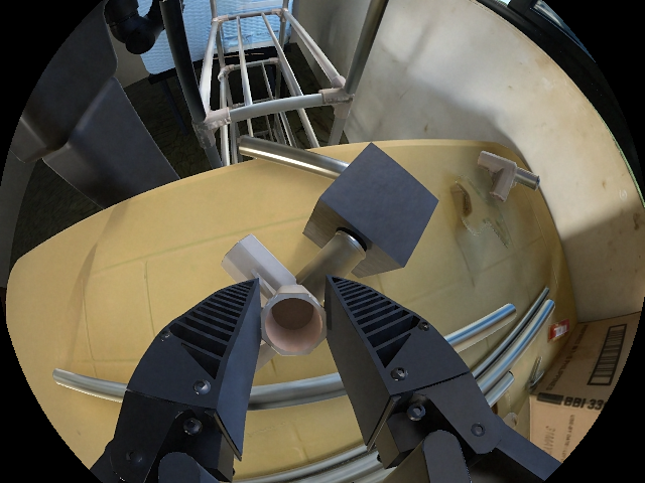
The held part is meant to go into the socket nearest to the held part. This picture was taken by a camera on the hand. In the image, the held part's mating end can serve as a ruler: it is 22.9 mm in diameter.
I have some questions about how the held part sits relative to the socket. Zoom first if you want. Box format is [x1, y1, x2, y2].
[240, 210, 450, 420]
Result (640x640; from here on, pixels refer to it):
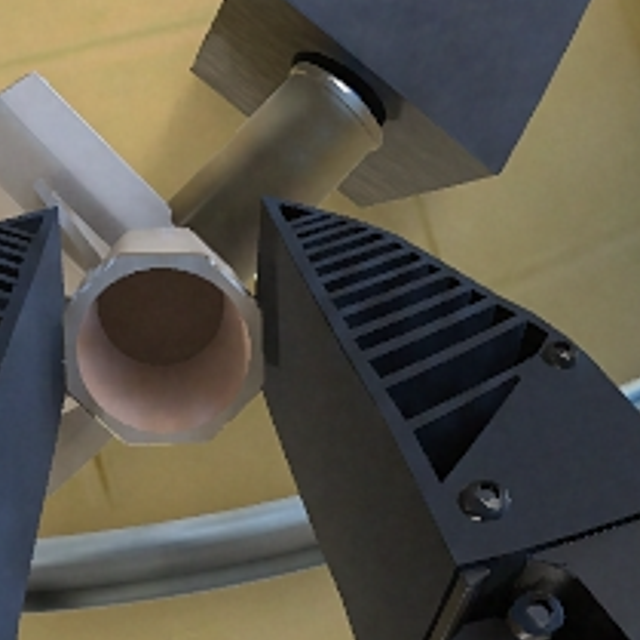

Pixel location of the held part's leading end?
[348, 93]

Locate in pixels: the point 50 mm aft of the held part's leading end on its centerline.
[169, 281]

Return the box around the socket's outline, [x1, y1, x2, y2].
[291, 50, 386, 127]

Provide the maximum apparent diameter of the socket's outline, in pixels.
113 px

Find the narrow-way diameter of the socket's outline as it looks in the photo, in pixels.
45 px

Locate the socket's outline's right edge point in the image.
[383, 124]

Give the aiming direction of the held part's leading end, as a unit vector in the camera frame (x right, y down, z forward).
[0.69, -0.70, 0.18]

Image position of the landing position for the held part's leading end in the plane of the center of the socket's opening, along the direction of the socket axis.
[356, 83]

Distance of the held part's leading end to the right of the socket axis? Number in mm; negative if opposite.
2.1

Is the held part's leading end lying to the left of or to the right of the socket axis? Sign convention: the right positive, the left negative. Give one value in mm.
2.1

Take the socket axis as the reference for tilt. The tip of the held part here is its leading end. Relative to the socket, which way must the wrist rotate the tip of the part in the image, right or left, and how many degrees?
Left, 6.8 degrees

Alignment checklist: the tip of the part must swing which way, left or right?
left

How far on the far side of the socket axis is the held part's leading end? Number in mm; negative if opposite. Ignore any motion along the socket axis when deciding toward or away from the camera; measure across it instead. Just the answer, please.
-8.2

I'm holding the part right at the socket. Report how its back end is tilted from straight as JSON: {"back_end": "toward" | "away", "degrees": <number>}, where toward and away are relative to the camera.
{"back_end": "away", "degrees": 7.6}
